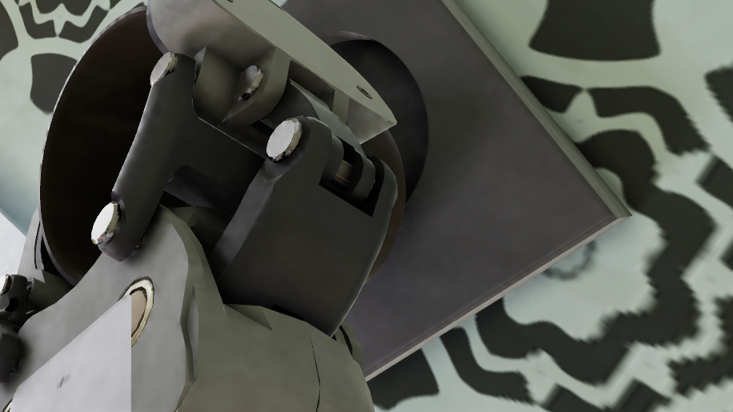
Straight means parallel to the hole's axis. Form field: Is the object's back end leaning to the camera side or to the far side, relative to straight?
The back end leans 11° to the far side.

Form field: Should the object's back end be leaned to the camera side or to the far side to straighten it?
The back end should be leaned 11° to the camera side.

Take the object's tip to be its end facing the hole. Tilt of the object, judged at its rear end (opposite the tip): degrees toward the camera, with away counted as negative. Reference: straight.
-11°

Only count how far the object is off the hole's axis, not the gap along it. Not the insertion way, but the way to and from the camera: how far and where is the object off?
4.2 mm too close to the camera

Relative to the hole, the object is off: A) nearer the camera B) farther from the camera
A

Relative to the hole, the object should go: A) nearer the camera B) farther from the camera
B

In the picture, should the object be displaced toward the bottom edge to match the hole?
No

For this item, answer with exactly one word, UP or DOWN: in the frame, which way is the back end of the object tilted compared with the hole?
UP

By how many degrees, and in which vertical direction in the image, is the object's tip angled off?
11° down
